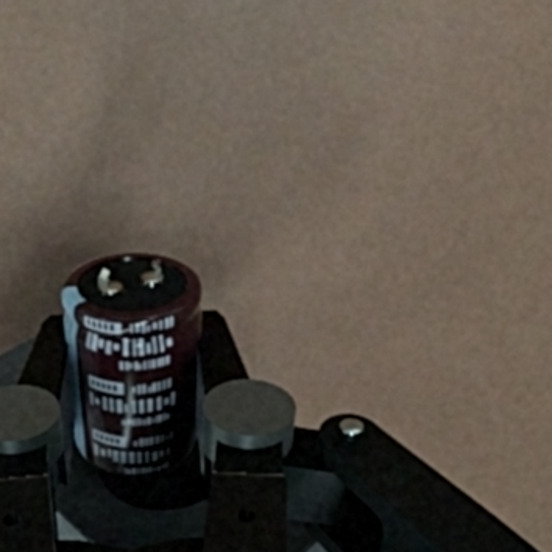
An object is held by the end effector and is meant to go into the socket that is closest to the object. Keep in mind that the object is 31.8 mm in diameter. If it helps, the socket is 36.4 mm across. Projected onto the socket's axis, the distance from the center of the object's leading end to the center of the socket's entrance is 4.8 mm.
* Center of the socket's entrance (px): (168, 457)
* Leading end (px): (136, 435)
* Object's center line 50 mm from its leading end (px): (131, 267)
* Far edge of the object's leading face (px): (131, 398)
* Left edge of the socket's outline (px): (98, 468)
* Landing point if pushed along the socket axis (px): (138, 448)
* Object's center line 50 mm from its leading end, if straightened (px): (106, 270)
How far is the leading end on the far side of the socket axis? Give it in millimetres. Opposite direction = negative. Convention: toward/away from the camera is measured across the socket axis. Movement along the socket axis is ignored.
5
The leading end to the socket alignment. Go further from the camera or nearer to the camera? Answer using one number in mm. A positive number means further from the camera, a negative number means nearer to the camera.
-5
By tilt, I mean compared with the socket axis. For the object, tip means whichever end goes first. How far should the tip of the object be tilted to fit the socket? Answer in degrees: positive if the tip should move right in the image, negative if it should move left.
+6°
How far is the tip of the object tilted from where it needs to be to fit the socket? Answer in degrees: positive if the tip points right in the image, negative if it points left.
-6°
